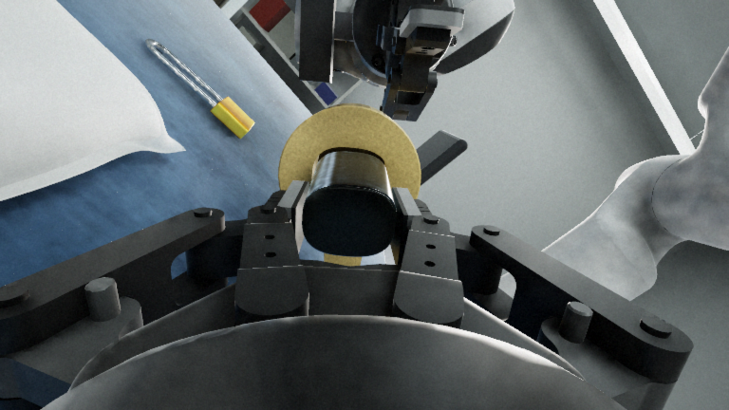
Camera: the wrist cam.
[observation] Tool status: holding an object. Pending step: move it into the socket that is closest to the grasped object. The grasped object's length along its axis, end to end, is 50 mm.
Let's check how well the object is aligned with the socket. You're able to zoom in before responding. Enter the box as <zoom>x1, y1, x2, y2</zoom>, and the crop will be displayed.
<zoom>290, 110, 430, 250</zoom>
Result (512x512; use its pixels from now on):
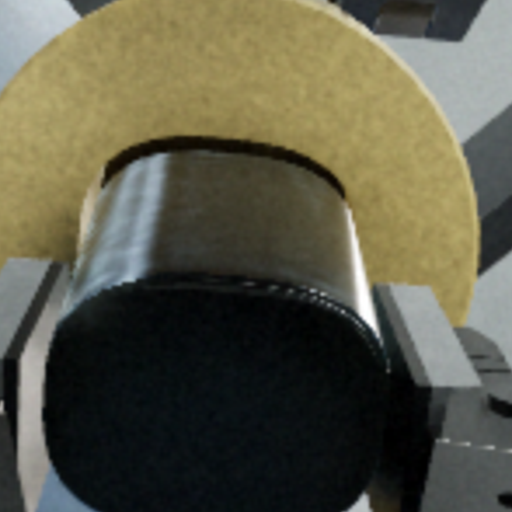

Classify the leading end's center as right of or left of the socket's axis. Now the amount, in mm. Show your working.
Leading end at [221, 261], socket at [217, 255]
Gap along the axis ≈ 1.9 mm
Pushed straight in, it lands at [221, 257]
Its miss has a component of 3.5 px right
Scale that way ≈ 6.99 px/mm
Offset = 3.5 / 6.99 = 0.5 mm
Answer: right, 0.5 mm

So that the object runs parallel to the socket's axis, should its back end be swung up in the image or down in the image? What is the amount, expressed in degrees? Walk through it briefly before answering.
Leading end at [221, 261]
30 mm back along its center line: [218, 344]
If it were straight, that would be at [215, 321]
The difference has a component of 23.1 px down in the image
At about 7.95 px/mm, that's 23.1 / 7.95 = 2.9 mm
Its back end leans asin(2.9 / 30) = 6° that way, so its leading end points up in the image
Answer: up, 6 degrees

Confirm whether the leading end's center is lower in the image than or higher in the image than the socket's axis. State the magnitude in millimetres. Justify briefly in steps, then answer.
Leading end at [221, 261], socket at [217, 255]
Gap along the axis ≈ 1.9 mm
Pushed straight in, it lands at [221, 257]
Its miss has a component of 2.3 px down in the image
Scale that way ≈ 6.8 px/mm
Offset = 2.3 / 6.8 = 0.3 mm
Answer: lower, 0.3 mm
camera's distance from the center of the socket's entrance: 18.6 cm
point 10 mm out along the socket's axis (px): [216, 273]
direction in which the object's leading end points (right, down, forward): [-0.03, -0.40, 0.92]
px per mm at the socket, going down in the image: 6.8
